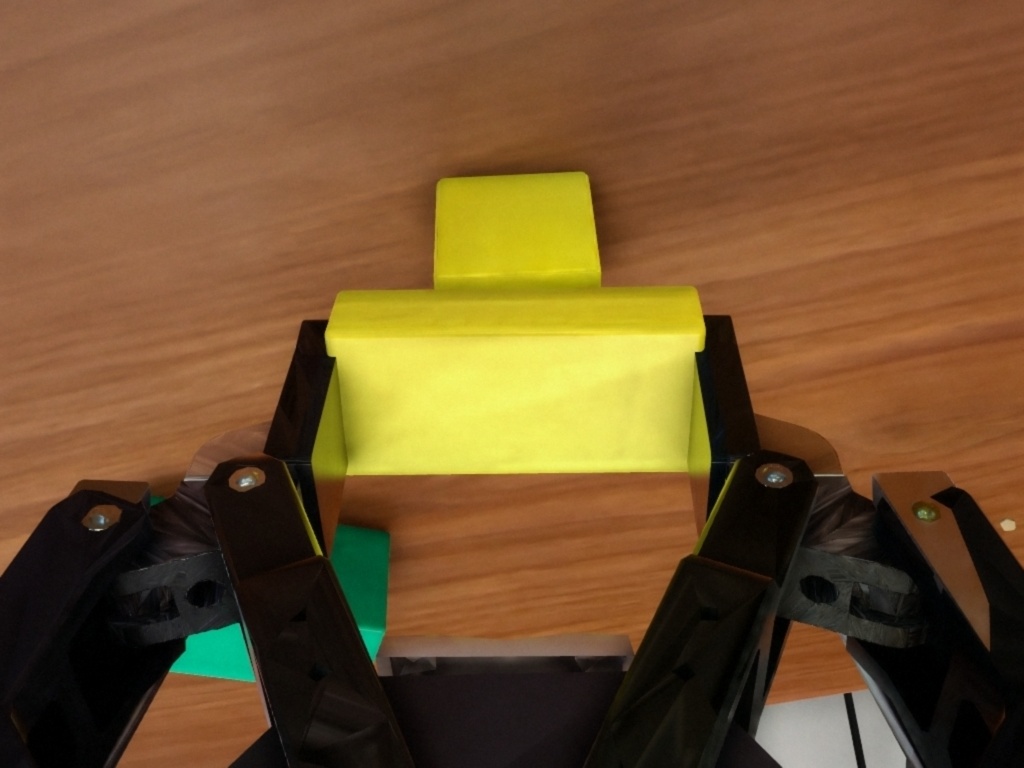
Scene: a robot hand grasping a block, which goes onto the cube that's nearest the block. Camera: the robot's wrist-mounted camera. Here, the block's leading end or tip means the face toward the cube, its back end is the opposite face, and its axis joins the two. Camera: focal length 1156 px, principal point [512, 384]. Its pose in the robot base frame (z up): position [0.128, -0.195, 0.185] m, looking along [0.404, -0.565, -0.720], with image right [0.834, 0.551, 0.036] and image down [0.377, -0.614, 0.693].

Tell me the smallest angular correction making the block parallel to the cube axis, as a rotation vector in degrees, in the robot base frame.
[8, 9, 0]

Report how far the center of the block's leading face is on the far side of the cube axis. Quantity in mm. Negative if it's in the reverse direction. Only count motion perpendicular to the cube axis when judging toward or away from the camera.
0

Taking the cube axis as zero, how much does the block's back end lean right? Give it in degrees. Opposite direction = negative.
-3

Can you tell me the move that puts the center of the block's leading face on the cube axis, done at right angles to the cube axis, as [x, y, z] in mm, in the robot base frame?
[0.1, 0.1, 0.0]

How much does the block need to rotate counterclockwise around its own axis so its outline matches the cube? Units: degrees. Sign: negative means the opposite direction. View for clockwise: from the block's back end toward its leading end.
+1

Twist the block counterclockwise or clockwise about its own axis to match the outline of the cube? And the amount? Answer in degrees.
counterclockwise, 1 deg

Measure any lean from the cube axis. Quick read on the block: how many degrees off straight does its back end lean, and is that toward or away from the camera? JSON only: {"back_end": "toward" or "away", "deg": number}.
{"back_end": "toward", "deg": 11}

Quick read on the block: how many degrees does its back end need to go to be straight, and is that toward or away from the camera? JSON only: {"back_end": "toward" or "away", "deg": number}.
{"back_end": "away", "deg": 11}

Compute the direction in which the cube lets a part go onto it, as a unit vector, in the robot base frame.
[0.00, 0.00, -1.00]

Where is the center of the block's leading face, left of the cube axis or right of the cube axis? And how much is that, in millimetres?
0 mm
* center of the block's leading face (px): [518, 358]
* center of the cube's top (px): [517, 336]
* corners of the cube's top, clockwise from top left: [427, 275], [601, 267], [598, 391], [441, 398]
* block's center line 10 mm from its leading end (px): [517, 390]
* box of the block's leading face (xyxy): [336, 282, 697, 428]
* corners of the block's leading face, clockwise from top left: [336, 287], [697, 282], [687, 425], [353, 428]
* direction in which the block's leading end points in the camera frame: [0.02, -0.54, 0.84]
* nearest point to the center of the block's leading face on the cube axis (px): [518, 358]
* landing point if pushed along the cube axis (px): [516, 336]
